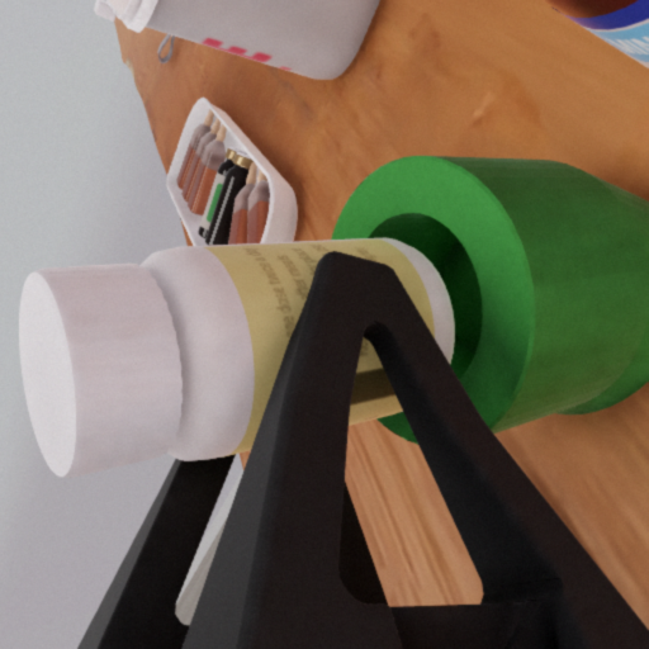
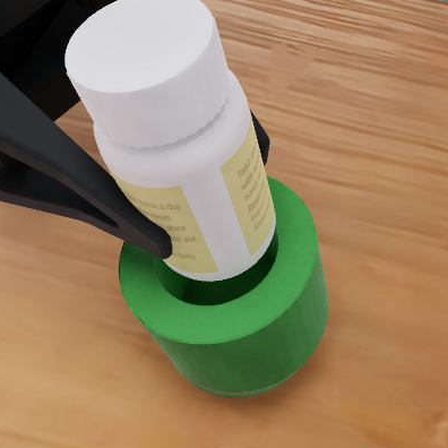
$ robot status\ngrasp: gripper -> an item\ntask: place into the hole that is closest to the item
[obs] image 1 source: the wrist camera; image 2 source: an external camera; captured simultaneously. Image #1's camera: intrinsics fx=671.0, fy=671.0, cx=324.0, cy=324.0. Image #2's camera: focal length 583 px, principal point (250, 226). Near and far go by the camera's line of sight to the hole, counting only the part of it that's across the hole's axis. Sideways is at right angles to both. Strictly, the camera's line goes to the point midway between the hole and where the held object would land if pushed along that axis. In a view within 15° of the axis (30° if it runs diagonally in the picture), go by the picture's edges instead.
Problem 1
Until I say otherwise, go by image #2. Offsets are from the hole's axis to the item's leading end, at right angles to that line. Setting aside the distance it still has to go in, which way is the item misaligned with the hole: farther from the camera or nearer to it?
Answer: Farther
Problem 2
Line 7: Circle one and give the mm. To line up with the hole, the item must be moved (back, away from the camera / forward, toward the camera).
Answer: Forward, toward the camera, 4 mm
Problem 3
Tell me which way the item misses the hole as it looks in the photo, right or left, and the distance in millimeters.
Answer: Right, 3 millimeters
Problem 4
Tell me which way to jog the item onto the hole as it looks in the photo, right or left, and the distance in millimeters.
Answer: Left, 3 millimeters
